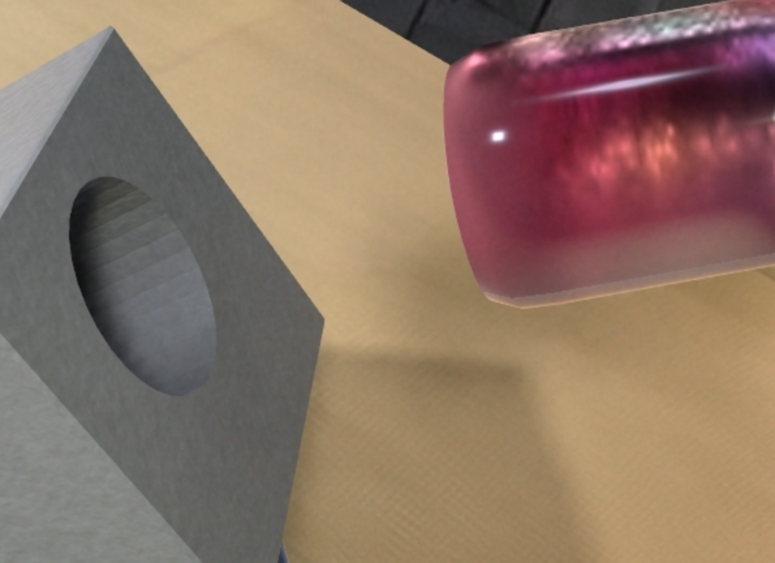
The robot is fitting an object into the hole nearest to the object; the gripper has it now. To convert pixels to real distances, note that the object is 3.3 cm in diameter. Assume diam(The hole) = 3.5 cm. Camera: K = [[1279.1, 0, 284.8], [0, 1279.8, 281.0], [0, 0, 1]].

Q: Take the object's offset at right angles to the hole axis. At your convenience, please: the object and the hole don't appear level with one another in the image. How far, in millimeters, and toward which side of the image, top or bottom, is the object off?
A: Toward the bottom, 6 mm
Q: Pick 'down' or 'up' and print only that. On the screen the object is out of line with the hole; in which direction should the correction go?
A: up
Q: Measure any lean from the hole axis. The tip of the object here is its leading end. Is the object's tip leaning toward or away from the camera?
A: It's leaning toward the camera.
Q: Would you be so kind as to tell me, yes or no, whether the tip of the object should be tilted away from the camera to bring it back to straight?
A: Yes
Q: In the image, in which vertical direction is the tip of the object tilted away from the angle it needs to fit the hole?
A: Up
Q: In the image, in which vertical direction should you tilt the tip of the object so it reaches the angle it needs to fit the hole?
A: Down
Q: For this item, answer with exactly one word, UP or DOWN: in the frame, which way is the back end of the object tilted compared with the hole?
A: DOWN
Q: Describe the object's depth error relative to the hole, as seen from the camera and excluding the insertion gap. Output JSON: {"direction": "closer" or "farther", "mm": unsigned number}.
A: {"direction": "closer", "mm": 9}
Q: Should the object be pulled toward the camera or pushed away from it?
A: pushed
